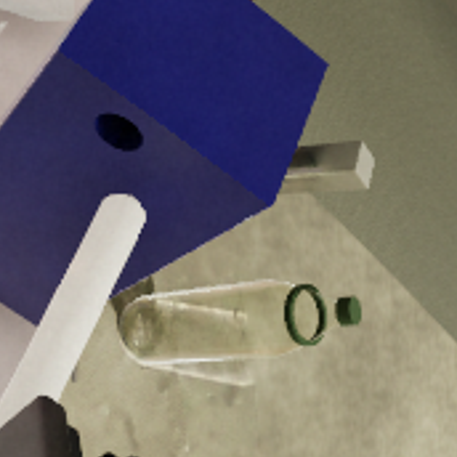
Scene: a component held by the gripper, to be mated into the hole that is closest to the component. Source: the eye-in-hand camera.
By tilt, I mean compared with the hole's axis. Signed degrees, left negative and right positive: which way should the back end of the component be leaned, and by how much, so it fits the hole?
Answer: -1.7°

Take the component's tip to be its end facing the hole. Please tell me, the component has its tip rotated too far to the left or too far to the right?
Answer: Too far to the left.

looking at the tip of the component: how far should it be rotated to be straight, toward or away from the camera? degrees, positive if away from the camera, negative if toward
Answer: +3.0°

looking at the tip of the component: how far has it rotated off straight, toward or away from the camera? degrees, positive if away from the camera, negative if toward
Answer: -3.0°

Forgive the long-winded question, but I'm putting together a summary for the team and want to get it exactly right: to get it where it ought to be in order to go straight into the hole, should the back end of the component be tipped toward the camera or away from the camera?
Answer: Toward

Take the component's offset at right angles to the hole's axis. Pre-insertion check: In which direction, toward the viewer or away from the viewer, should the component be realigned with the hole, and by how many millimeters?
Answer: Toward the viewer, 8.6 mm

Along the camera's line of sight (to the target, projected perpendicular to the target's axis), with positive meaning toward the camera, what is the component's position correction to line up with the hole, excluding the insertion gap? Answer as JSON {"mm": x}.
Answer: {"mm": 8.6}

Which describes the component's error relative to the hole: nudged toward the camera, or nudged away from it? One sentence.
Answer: It's nudged away from the camera.

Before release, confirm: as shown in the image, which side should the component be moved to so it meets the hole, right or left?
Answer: Left
